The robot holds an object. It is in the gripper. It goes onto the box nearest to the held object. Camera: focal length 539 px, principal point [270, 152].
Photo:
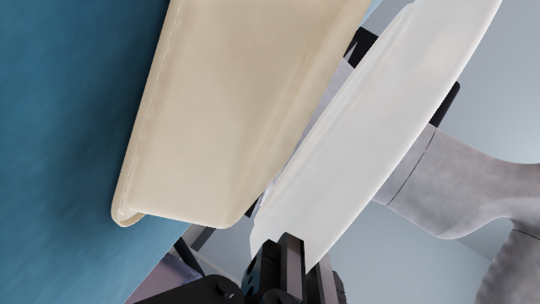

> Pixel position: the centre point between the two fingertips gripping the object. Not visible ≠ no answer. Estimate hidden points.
[292, 272]
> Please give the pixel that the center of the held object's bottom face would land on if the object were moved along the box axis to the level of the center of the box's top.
[307, 103]
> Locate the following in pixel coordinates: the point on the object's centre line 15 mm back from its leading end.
[352, 133]
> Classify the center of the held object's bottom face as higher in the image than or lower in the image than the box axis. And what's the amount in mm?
0.3 mm higher
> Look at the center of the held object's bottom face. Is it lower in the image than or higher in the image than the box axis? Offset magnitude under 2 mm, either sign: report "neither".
neither
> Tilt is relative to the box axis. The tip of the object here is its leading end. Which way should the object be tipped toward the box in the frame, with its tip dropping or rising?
dropping
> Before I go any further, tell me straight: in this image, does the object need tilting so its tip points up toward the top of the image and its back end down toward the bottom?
No
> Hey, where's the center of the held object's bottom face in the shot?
[327, 115]
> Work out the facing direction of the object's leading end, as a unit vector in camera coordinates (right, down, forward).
[-0.82, -0.57, 0.00]
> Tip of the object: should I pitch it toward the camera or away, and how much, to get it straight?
Away, 8°
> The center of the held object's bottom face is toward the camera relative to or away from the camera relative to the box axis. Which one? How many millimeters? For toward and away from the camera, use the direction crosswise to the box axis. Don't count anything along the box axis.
Can't tell exactly from this view: probably between 8.0 mm toward and 8.0 mm away. A closer look or another angle would help.
